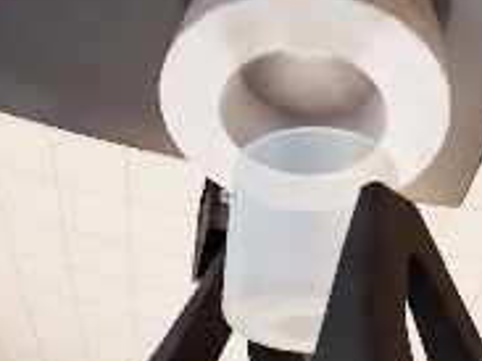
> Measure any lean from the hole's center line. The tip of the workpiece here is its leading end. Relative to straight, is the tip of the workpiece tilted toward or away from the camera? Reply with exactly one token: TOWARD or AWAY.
TOWARD

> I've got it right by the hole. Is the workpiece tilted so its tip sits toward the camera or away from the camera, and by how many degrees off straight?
Tip toward the camera, 10°

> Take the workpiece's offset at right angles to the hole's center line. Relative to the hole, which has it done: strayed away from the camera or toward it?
away

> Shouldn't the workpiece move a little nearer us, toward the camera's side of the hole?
Yes

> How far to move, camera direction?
4 mm toward the camera.

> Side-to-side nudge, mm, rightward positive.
-4 mm

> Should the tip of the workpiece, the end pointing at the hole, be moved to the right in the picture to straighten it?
Yes

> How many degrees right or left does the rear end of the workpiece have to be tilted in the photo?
4° left.

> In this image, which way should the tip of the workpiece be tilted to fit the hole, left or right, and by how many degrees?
Right, 4 degrees
